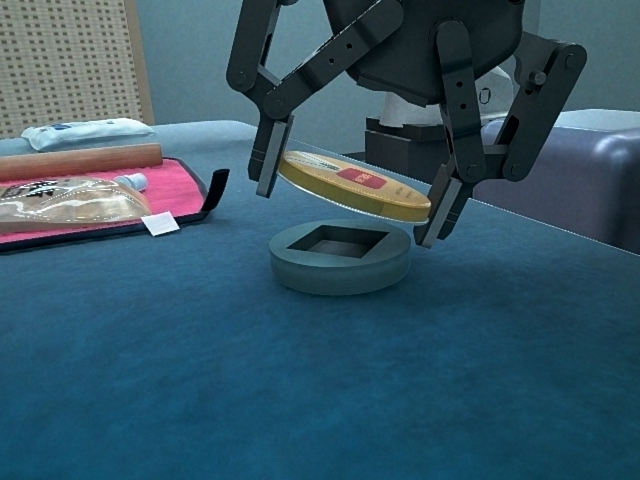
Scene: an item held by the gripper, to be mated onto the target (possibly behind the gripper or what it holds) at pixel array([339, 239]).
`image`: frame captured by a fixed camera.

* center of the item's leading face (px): (351, 193)
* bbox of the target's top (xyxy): [268, 218, 411, 267]
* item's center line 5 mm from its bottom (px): (355, 184)
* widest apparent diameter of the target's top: 143 px
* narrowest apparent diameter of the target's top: 48 px
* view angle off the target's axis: 71°
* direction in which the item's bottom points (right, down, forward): [-0.31, 0.91, 0.29]
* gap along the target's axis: 26.8 mm
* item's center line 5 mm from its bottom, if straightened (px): (351, 183)
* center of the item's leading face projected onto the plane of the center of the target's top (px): (353, 245)

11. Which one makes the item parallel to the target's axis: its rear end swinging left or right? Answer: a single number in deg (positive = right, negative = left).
-20

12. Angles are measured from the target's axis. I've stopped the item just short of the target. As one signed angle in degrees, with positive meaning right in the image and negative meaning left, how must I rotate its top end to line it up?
-20°

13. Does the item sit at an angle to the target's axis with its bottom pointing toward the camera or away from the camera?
toward

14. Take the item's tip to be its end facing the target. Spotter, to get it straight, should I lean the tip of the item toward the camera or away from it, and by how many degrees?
Away from the camera, 3°

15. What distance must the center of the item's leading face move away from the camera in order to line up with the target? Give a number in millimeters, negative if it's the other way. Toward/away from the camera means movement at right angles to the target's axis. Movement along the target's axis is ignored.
9.3

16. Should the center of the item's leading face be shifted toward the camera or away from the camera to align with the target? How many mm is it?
away, 9.3 mm

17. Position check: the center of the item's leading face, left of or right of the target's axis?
right

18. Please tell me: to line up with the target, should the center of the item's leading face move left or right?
left
